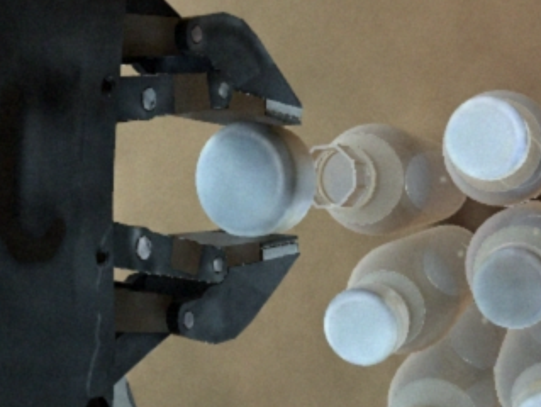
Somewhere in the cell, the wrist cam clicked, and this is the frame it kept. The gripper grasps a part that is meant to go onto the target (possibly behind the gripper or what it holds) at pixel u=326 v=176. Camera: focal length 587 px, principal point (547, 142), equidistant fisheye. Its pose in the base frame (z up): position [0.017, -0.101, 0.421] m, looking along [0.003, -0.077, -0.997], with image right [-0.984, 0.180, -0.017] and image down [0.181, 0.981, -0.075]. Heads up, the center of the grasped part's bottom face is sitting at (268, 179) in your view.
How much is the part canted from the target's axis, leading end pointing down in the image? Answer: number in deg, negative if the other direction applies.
-0.4

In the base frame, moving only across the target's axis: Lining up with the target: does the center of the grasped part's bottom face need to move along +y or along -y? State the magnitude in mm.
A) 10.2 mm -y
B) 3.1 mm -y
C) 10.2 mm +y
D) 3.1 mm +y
B

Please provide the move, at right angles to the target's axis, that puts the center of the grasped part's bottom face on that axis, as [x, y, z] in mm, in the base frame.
[5.8, -3.1, 0.0]

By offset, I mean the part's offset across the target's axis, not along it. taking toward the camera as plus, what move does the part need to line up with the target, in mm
-6.3 mm

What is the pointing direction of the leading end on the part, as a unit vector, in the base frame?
[0.05, -0.02, -1.00]

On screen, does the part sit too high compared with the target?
No

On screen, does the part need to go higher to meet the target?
Yes

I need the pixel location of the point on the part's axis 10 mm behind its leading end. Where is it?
(253, 178)

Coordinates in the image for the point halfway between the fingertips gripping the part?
(256, 179)

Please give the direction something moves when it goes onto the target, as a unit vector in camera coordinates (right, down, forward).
[0.02, 0.07, 1.00]

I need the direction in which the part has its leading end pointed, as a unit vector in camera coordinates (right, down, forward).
[-0.04, 0.07, 1.00]

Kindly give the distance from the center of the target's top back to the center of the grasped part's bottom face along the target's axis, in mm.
61.8

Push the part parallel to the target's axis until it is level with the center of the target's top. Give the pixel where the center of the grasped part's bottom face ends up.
(340, 181)
